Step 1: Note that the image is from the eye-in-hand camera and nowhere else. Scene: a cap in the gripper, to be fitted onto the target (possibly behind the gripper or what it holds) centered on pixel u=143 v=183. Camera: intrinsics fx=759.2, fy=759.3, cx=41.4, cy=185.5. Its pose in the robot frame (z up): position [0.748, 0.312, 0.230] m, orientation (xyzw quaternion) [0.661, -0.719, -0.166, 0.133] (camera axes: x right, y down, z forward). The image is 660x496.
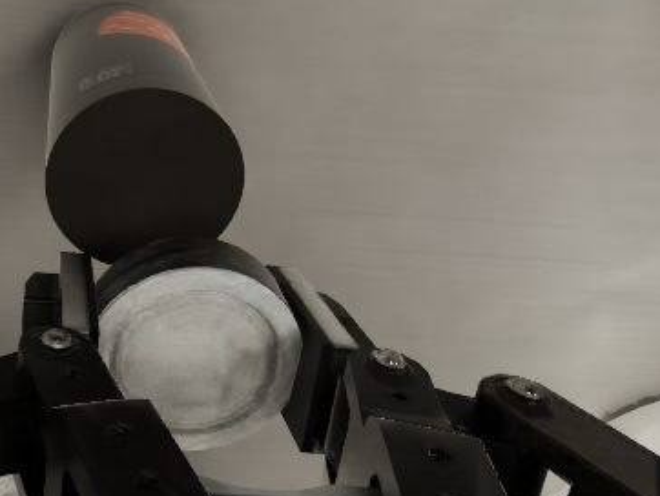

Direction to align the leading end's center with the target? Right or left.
left
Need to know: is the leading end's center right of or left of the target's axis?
right
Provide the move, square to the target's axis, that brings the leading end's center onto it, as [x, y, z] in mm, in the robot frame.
[25.9, 5.7, 0.0]
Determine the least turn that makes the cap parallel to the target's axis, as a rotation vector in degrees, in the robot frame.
[0, -1, 0]
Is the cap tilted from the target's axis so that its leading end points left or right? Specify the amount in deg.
1° left
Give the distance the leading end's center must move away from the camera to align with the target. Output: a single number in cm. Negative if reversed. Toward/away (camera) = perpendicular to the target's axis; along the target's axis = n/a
-2.65
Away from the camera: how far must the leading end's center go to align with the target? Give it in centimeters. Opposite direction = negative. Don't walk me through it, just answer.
-2.65
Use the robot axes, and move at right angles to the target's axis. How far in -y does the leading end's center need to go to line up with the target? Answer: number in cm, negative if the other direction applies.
-0.57
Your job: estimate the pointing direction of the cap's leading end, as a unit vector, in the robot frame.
[-0.02, 0.01, -1.00]
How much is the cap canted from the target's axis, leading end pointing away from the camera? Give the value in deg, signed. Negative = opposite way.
1
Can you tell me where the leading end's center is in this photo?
[183, 326]
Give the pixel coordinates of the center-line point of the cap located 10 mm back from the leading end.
[190, 356]
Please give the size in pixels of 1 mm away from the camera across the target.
4.5
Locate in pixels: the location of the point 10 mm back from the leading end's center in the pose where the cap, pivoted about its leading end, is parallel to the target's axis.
[190, 357]
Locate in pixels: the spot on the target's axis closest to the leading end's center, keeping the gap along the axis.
[150, 212]
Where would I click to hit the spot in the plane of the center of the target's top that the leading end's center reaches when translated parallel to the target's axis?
[174, 291]
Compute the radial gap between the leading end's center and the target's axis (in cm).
2.66
